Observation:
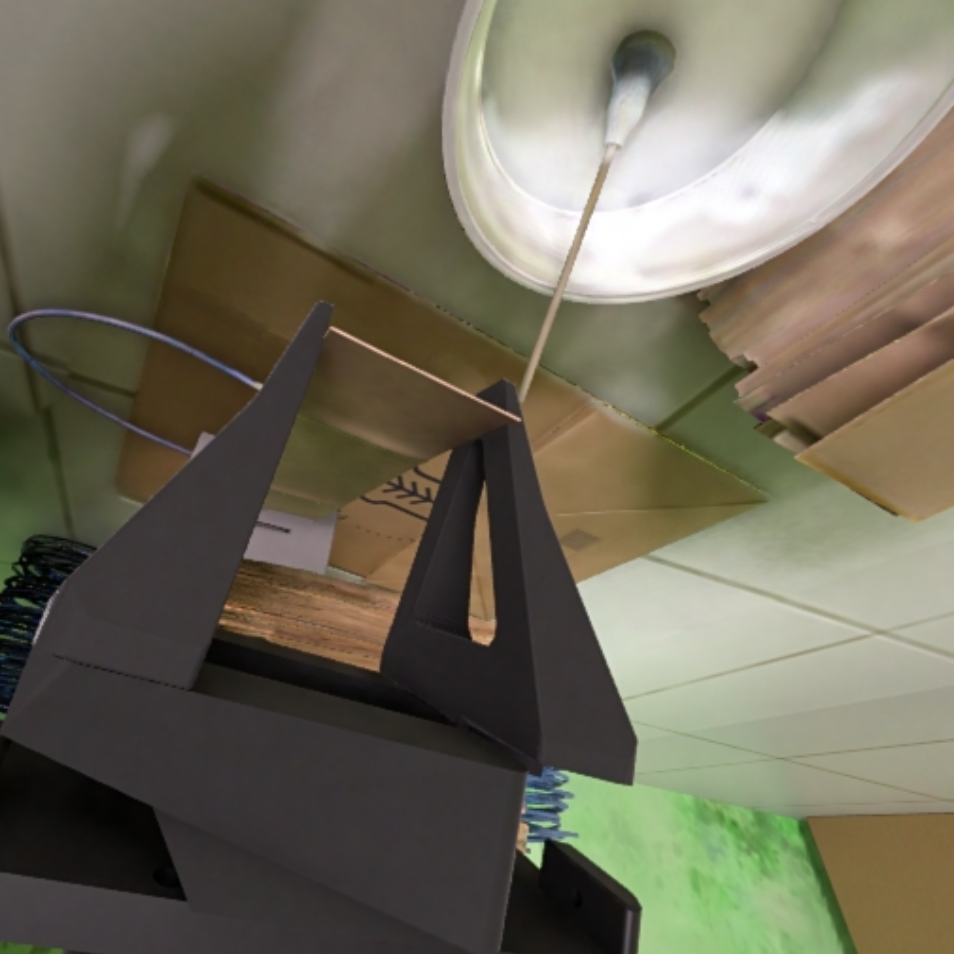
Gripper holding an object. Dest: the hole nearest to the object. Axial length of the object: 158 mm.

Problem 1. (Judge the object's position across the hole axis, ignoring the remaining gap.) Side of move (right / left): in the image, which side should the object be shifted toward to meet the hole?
Left
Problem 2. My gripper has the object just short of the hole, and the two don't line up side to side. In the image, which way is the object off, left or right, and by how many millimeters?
Right, 12 mm
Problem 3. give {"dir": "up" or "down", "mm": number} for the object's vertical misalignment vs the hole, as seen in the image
{"dir": "up", "mm": 5}
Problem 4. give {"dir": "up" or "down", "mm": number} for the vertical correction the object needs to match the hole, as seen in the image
{"dir": "down", "mm": 5}
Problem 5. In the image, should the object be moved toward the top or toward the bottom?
Bottom
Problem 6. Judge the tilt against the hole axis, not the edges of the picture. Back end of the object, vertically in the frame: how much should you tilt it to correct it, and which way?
9°, down
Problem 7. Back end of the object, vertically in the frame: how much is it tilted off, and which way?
9°, up
